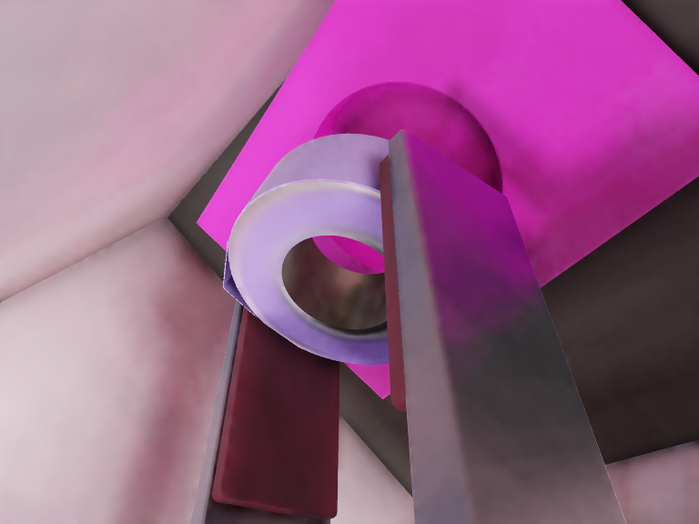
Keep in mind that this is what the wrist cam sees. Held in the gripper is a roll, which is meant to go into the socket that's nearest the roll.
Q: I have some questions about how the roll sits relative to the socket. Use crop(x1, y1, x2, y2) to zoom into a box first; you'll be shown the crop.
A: crop(210, 40, 580, 410)
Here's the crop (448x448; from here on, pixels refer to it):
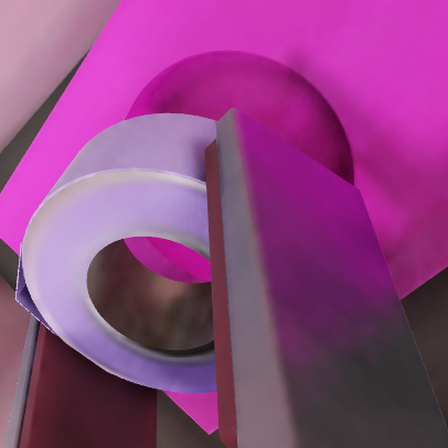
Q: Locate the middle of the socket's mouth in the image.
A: (219, 178)
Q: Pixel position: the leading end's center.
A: (174, 232)
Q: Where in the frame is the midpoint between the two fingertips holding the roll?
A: (176, 264)
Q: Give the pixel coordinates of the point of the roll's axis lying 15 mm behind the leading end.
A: (151, 289)
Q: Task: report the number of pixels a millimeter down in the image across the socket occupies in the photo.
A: 4.8
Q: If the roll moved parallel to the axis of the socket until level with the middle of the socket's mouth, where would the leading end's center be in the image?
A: (214, 192)
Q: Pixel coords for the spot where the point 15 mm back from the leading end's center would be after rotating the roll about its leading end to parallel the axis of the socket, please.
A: (137, 270)
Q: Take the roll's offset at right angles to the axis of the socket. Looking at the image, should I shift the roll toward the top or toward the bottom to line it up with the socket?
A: Shift it toward the top of the image.
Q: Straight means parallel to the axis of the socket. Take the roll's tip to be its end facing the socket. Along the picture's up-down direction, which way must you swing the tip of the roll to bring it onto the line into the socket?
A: Downward
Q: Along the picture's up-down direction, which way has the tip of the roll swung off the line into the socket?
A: Upward
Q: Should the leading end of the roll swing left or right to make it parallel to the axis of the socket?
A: Right
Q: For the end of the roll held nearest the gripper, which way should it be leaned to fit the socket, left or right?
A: left
